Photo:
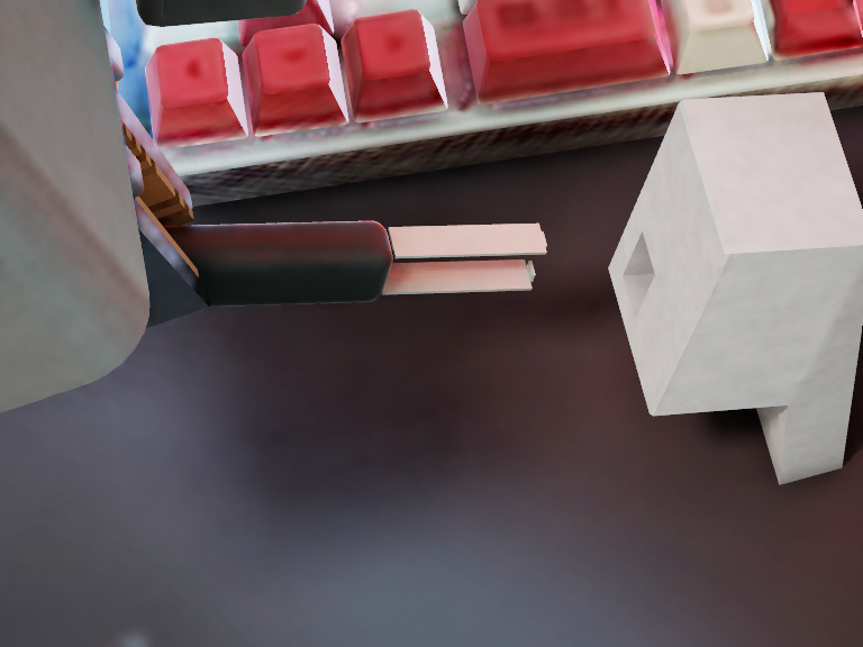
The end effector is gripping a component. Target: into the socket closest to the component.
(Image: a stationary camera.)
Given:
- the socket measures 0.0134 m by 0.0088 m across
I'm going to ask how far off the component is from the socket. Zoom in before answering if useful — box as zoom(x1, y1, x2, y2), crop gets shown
zoom(310, 0, 730, 420)
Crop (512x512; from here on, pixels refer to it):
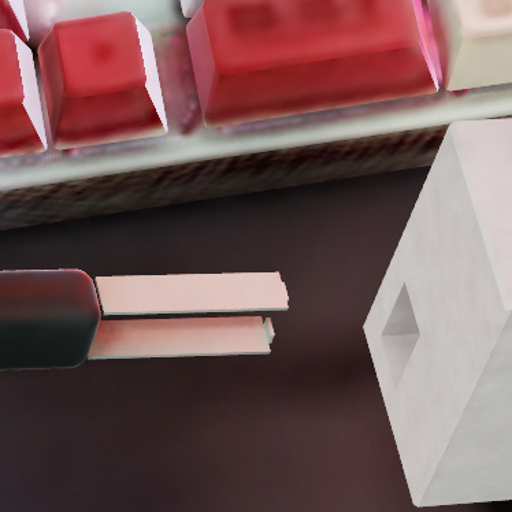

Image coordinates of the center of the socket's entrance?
[400, 335]

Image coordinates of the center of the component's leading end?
[277, 313]

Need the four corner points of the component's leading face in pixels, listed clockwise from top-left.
[282, 272], [291, 307], [272, 353], [263, 318]

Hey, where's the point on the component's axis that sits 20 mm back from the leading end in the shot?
[137, 317]

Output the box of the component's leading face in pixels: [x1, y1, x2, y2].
[263, 272, 291, 353]

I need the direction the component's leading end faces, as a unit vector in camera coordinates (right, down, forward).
[0.96, -0.03, 0.29]

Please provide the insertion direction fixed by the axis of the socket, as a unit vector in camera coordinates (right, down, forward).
[0.96, -0.07, 0.28]

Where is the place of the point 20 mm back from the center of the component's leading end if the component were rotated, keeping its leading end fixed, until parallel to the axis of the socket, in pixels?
[137, 322]

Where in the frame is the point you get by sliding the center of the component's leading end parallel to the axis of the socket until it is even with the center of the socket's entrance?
[383, 306]

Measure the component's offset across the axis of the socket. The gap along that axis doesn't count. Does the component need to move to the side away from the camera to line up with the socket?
No

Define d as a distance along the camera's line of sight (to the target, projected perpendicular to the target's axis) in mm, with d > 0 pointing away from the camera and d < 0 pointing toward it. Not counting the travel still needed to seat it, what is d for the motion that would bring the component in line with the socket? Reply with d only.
-6

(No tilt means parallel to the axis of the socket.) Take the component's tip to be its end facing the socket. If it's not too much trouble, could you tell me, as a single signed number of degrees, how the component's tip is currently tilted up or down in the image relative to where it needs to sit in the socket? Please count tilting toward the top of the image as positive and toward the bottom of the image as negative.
-2°

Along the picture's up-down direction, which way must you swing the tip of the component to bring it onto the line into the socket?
Upward

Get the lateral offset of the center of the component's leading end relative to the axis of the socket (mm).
7
